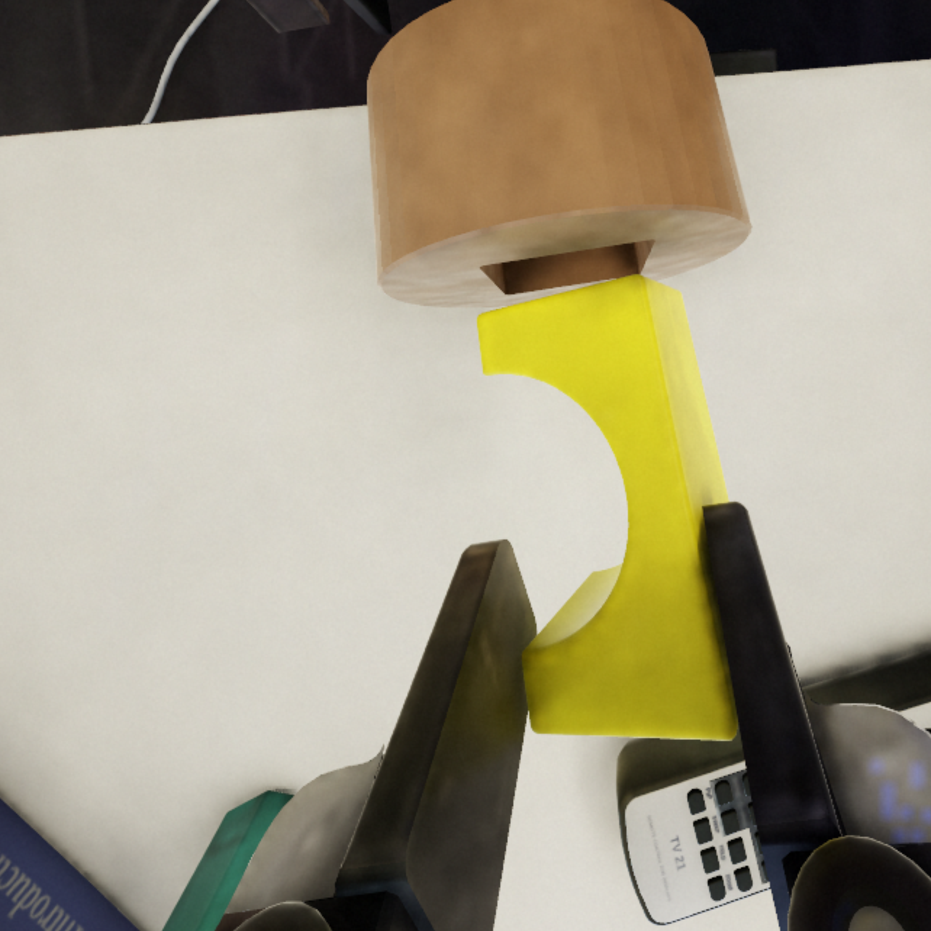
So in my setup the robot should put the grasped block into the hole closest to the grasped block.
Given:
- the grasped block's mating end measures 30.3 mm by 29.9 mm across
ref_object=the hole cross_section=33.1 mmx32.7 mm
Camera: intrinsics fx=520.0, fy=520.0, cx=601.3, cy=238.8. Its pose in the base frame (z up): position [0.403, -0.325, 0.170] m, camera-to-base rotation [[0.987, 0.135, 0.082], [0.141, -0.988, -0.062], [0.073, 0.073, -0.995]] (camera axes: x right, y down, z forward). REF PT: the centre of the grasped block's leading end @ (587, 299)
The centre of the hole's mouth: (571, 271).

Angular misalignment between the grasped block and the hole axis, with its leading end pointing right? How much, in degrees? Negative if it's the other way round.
-1
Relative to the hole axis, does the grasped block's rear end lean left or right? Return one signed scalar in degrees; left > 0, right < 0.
-1
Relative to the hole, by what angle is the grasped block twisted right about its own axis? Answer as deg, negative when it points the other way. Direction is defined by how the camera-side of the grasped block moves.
-22
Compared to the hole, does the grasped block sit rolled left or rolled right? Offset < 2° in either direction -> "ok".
Left
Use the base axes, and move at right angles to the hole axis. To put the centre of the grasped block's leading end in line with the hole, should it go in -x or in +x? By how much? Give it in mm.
0.9 mm -x
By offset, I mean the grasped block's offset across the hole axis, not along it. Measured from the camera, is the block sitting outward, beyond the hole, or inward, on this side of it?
Inward
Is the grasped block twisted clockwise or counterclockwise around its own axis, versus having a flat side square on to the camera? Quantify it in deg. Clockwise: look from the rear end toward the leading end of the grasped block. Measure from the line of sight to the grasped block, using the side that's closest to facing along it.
21° counterclockwise
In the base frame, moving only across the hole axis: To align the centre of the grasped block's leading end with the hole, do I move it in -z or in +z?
-z
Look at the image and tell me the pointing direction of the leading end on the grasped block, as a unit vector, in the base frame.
[-0.29, 0.90, -0.33]
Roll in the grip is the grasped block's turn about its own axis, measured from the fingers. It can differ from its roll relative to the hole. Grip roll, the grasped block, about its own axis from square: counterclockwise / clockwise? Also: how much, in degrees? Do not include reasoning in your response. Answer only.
12° counterclockwise
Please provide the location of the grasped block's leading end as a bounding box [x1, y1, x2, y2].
[472, 271, 681, 318]
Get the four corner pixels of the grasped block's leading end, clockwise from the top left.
(472, 312), (641, 271), (681, 288), (550, 318)
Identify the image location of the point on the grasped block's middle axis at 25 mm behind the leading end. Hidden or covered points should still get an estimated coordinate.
(612, 441)
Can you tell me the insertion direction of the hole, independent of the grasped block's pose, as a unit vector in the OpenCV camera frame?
[-0.16, -0.95, 0.26]
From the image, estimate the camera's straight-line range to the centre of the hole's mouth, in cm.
11.0 cm
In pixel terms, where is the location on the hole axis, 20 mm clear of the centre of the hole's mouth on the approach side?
(586, 367)
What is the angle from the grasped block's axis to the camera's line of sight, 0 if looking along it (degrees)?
82
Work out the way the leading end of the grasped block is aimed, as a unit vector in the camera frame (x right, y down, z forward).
[-0.18, -0.95, 0.24]
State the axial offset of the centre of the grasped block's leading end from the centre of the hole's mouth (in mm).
8.4
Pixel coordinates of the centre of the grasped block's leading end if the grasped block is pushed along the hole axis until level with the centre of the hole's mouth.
(580, 255)
